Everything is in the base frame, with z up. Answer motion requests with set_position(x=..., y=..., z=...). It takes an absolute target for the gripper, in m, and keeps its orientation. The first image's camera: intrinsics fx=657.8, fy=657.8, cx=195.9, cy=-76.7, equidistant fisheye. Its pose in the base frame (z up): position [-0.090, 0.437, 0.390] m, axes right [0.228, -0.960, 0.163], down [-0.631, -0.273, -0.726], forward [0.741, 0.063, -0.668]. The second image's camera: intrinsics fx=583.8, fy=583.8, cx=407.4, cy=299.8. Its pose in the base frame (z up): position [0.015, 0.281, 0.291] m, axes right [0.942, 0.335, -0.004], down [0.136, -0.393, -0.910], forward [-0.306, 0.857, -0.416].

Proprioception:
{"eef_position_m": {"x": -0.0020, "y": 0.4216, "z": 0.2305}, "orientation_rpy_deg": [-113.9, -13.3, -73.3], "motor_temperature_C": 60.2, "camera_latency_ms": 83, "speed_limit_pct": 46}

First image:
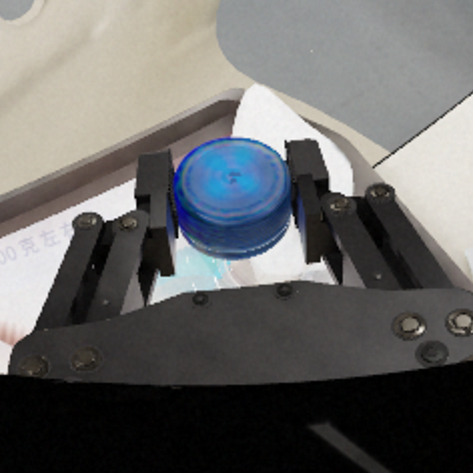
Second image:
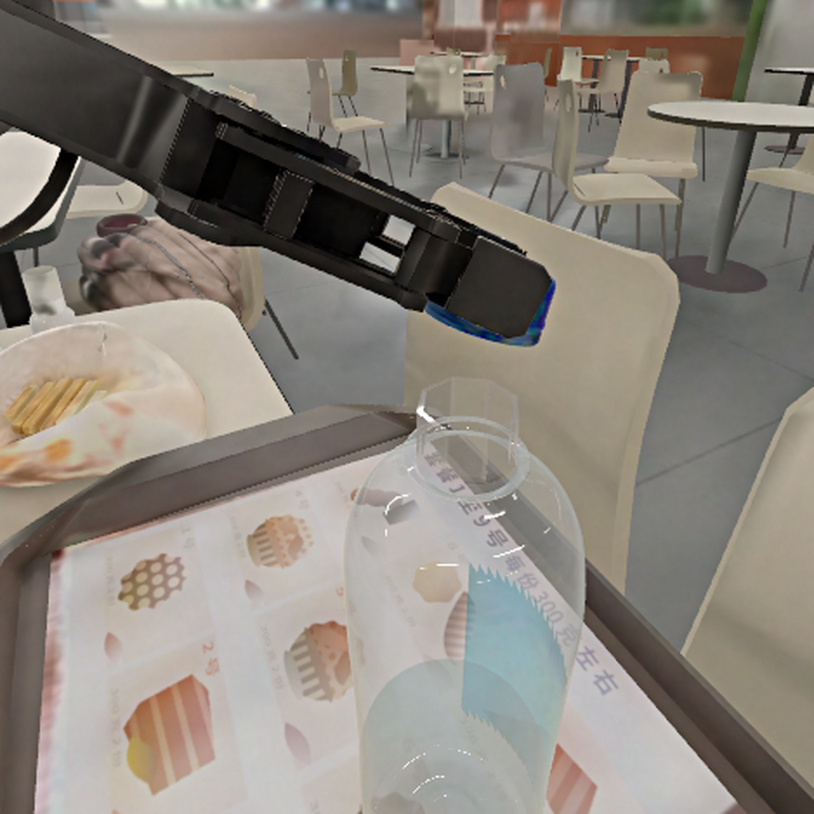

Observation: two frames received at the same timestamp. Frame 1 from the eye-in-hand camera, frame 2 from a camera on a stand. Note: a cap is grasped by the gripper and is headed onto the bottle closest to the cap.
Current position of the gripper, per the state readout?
{"x": -0.0020, "y": 0.4216, "z": 0.2305}
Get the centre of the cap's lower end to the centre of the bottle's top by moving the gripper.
set_position(x=-0.0002, y=0.4048, z=0.2167)
